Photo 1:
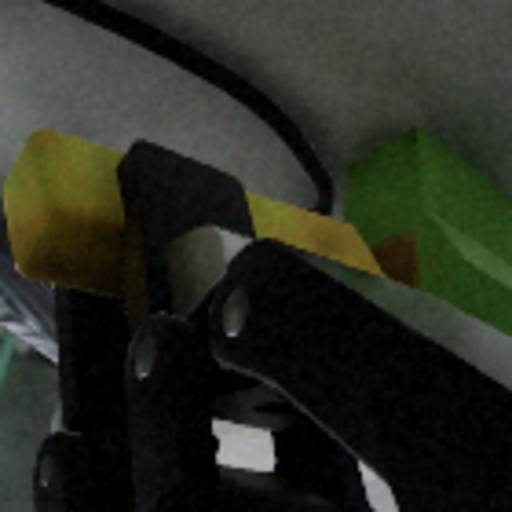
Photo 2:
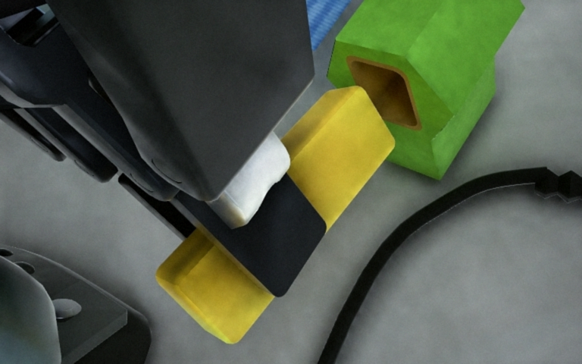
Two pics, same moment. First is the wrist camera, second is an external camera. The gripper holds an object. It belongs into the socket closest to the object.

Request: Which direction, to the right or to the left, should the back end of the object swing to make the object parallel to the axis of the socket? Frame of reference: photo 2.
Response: right

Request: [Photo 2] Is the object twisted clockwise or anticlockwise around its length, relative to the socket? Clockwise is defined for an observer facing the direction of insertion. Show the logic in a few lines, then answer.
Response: Across its leading end, its midline runs from [345, 84] to [381, 143]
Matched to the socket, that would run from [358, 85] to [369, 142]
So it's rolled about 25° anticlockwise
Answer: anticlockwise

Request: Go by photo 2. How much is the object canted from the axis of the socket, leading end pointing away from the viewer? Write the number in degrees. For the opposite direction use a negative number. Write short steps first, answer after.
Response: If it were straight, the object would be seen about 65° from end-on
It's seen about 55° from end-on
Its back end leans 65 - 55 = 10° toward the viewer, so its leading end points away from the viewer
Answer: 10

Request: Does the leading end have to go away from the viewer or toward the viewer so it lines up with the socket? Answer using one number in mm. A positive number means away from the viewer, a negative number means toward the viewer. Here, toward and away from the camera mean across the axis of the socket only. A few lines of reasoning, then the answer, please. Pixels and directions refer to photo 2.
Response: Photo 2: leading end at [364, 115], socket at [384, 94]
Photo 1: leading end at [356, 284], socket at [382, 298]
Let g be the gap along the axis, d the offset away from photo 2's camera, and s the offset to the right in photo 2
s ≈ -1.5 mm
In photo 2 it looks 8.2 mm out along the axis: 0.88 g + 0.47 d = 8.2
In photo 1 it looks -0.1 mm across the axis (down is positive): -1.0 d + 0.1 s = -0.1
Solving: g = 9.3 mm, d = -0.1 mm
Answer: 0.1

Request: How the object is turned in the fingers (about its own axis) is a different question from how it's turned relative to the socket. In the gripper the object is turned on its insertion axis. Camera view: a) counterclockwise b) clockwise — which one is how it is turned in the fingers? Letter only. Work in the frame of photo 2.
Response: a

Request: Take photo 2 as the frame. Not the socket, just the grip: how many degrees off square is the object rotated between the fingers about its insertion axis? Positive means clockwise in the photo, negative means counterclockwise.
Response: -8°

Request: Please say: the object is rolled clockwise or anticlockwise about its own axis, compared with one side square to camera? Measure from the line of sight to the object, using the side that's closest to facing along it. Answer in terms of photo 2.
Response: clockwise
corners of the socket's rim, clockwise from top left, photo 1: [352, 263], [412, 233], [415, 339], [350, 364]
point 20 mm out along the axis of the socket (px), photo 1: [315, 263]
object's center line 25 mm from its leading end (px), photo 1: [263, 260]
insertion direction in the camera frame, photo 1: [0.76, 0.41, 0.51]
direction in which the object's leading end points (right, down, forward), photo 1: [0.78, 0.23, 0.59]
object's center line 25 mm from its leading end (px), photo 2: [314, 171]
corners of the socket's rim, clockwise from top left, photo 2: [348, 58], [402, 72], [418, 128], [370, 112]
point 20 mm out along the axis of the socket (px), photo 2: [348, 145]
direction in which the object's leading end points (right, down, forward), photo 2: [0.61, -0.68, 0.41]
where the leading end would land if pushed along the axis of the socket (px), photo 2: [380, 91]
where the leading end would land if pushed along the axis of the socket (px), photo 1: [386, 300]
